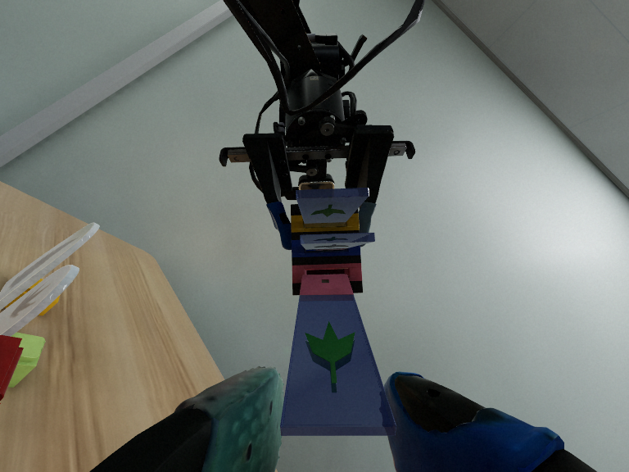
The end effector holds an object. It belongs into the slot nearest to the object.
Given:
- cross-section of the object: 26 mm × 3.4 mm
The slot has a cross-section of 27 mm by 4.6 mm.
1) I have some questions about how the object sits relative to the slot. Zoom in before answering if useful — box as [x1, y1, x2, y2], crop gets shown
[120, 82, 510, 472]
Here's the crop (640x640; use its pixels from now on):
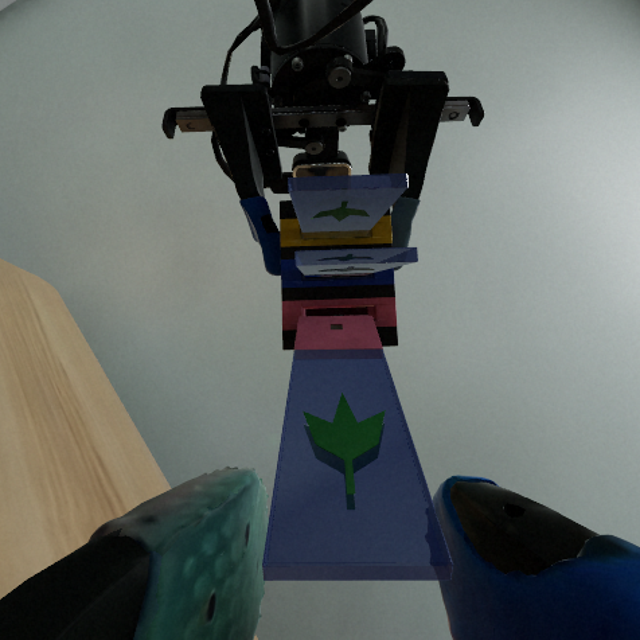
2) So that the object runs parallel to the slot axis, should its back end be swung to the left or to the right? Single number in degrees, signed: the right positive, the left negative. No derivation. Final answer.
0
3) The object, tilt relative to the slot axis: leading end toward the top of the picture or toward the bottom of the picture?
Up
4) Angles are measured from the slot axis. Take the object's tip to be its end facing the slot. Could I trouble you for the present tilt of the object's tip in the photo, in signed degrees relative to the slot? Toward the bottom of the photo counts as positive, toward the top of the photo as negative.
-21°
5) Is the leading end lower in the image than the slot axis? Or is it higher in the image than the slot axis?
Lower
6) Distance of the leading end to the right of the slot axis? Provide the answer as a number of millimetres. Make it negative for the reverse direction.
-2.1
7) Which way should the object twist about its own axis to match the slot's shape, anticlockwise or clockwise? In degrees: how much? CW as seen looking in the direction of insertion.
0°
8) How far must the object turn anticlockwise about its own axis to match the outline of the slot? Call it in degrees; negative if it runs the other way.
0
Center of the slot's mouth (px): (339, 313)
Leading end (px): (335, 320)
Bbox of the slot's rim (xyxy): [304, 305, 375, 320]
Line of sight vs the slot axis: 6°
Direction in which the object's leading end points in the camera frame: [0.01, -0.26, 0.97]
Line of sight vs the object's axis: 26°
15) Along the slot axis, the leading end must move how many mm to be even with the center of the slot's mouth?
Unclear when looking along the axis: about 4 to 18 mm. A look from the side would help.
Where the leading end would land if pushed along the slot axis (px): (334, 317)
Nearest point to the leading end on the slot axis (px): (341, 315)
